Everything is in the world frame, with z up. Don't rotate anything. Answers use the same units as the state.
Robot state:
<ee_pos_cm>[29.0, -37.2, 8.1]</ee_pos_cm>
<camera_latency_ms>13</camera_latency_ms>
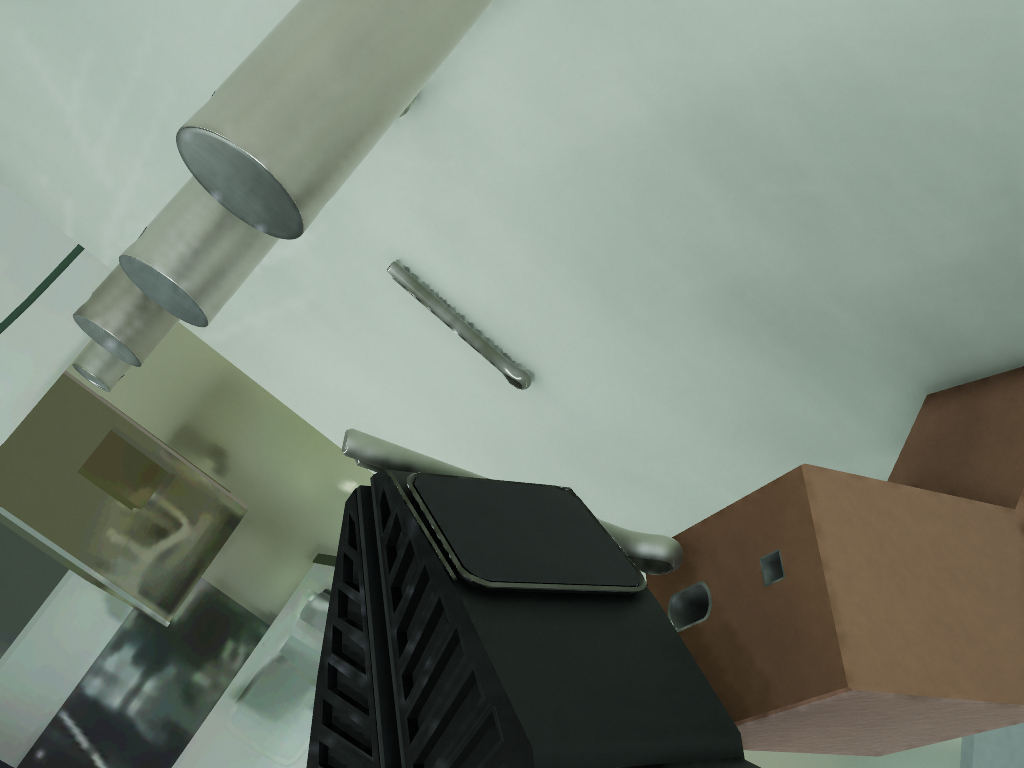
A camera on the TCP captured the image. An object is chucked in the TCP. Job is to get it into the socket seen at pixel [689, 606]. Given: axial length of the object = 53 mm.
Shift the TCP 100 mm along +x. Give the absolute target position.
[39.0, -37.2, 8.1]
